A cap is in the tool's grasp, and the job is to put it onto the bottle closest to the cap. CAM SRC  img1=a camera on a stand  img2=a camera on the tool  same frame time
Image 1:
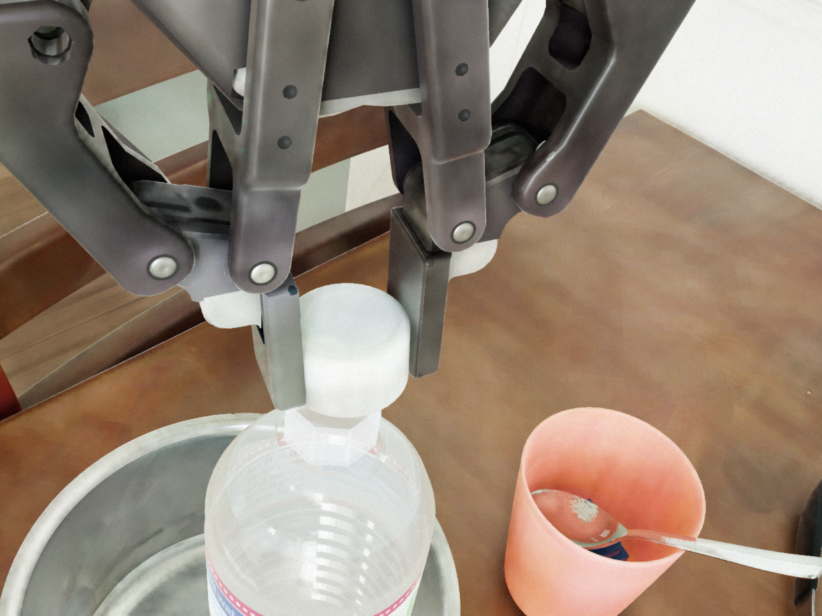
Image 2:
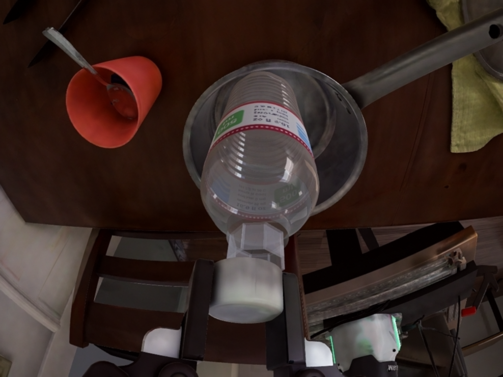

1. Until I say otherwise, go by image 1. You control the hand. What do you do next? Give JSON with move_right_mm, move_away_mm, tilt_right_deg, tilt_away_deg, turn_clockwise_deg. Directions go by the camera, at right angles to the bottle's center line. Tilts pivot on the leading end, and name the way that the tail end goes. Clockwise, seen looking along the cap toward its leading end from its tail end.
{"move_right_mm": -2.3, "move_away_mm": -3.9, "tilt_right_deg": 5, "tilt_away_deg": -3, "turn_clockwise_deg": 0}

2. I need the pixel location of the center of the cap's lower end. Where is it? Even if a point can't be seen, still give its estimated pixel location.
(346, 372)

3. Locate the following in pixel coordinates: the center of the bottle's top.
(334, 395)

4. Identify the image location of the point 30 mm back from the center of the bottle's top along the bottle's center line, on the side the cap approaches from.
(344, 306)

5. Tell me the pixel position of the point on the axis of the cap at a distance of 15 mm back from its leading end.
(346, 326)

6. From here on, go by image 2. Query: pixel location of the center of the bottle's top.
(256, 264)

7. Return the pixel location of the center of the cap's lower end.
(245, 275)

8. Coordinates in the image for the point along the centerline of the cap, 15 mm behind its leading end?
(244, 309)

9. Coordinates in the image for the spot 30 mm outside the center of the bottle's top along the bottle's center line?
(253, 333)

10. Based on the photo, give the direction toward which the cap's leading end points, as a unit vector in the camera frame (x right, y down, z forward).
[0.01, -0.70, 0.71]

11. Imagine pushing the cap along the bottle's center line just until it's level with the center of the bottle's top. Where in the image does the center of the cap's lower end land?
(245, 265)

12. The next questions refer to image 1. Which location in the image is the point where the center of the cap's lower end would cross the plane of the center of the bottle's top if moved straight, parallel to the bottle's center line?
(345, 384)
